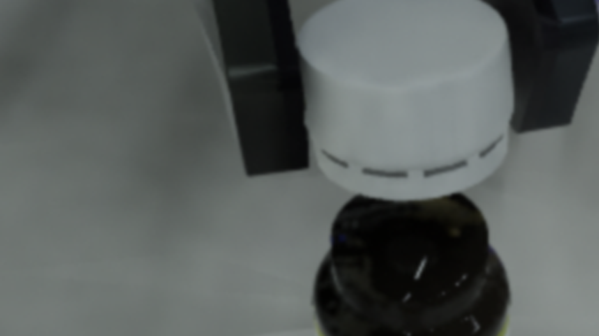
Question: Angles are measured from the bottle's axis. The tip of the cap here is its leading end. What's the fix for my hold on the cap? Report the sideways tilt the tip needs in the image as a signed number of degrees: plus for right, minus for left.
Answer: -2.9°
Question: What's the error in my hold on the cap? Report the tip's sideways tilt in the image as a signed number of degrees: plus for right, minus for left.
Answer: 2.9°
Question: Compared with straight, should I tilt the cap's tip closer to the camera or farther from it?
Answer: Farther from the camera.
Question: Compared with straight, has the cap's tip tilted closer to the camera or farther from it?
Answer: Closer to the camera.
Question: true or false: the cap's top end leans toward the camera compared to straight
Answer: false
